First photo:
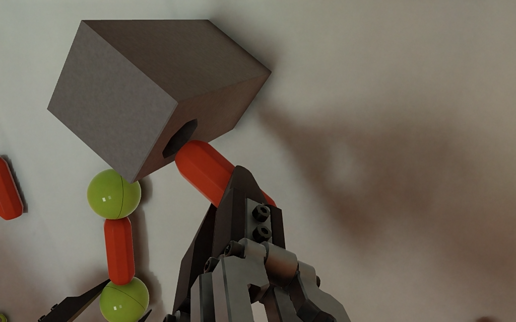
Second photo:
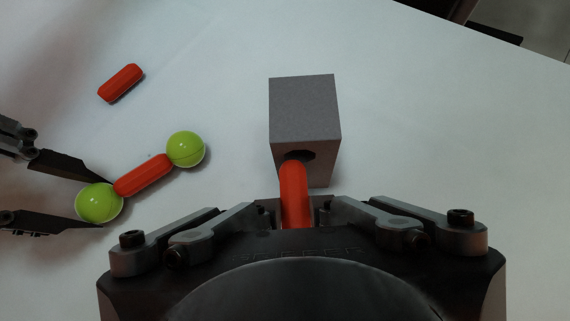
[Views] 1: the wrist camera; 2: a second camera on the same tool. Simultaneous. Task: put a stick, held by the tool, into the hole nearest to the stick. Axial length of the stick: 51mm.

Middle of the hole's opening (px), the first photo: (180, 138)
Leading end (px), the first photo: (184, 150)
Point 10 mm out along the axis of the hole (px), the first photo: (197, 153)
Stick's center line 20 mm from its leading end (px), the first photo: (217, 179)
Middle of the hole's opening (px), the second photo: (299, 156)
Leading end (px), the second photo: (291, 163)
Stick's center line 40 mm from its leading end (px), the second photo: (296, 222)
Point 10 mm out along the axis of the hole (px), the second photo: (300, 170)
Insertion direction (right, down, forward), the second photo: [-0.03, -0.92, 0.39]
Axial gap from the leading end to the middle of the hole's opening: 3.2 mm
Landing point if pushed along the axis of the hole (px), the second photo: (291, 159)
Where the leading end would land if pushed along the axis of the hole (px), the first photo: (179, 145)
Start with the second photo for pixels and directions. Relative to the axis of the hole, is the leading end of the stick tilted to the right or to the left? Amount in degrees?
Left, 1°
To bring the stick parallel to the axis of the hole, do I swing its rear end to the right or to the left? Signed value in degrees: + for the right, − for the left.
-1
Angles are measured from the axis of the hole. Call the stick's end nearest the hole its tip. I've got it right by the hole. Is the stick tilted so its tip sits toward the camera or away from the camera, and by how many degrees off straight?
Tip away from the camera, 4°
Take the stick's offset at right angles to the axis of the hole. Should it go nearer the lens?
Yes
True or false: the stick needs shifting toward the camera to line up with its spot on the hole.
True
